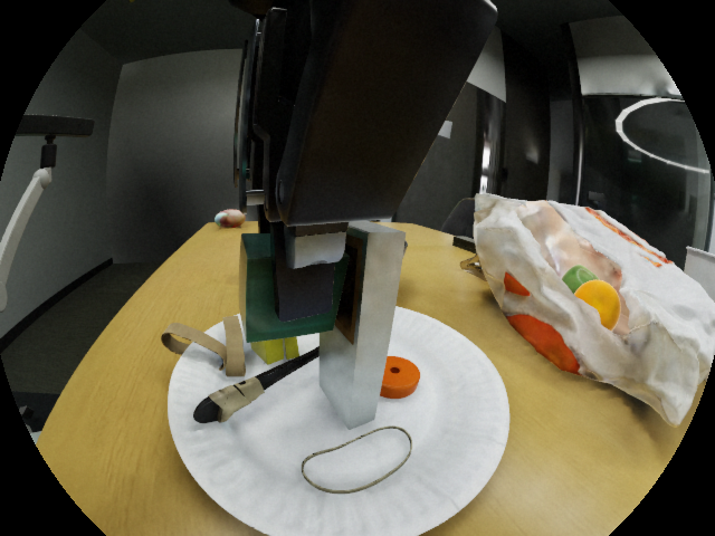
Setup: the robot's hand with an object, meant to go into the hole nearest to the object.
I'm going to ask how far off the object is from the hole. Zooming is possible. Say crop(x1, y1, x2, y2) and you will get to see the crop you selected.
crop(200, 150, 400, 350)
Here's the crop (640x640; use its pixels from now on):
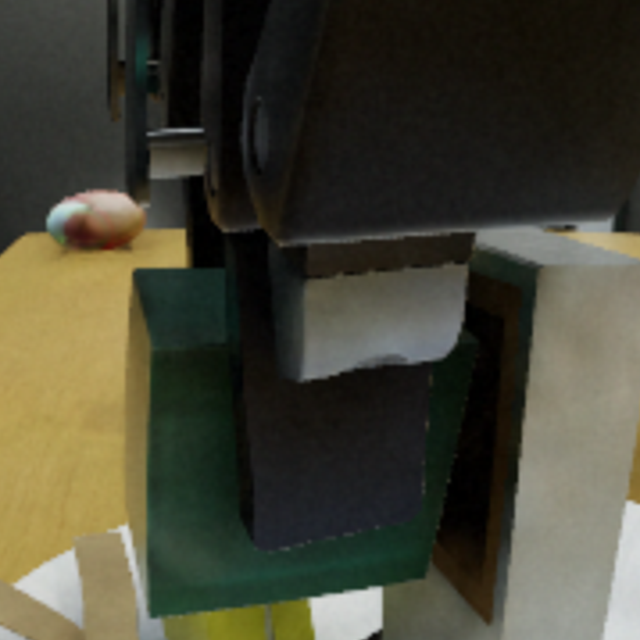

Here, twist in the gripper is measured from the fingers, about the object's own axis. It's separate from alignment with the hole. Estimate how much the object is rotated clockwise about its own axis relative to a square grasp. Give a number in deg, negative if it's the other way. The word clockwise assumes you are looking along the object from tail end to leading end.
2

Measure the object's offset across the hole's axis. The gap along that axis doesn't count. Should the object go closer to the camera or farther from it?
Closer

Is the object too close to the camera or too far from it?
Too far

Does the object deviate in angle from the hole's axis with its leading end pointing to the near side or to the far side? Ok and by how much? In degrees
Far side, 3°

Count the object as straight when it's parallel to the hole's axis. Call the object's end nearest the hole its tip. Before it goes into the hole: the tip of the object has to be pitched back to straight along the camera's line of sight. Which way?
Toward the lens

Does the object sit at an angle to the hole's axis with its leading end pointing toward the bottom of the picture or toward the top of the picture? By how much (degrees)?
Down, 3°

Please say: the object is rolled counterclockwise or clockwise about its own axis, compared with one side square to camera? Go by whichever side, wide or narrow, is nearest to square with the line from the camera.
Clockwise

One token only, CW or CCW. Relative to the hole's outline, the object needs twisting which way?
CCW

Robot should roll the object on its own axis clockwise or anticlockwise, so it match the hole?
anticlockwise

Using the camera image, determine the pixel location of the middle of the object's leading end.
[415, 419]

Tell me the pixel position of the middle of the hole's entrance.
[445, 426]

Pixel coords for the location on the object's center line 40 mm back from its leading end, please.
[133, 436]

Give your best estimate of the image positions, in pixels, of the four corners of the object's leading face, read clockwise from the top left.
[400, 264], [487, 341], [432, 579], [362, 476]

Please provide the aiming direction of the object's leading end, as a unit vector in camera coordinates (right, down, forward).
[0.84, -0.03, 0.54]

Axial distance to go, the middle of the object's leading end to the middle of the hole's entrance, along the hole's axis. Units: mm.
3 mm

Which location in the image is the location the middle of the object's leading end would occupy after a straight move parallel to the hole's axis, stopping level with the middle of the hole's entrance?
[434, 417]
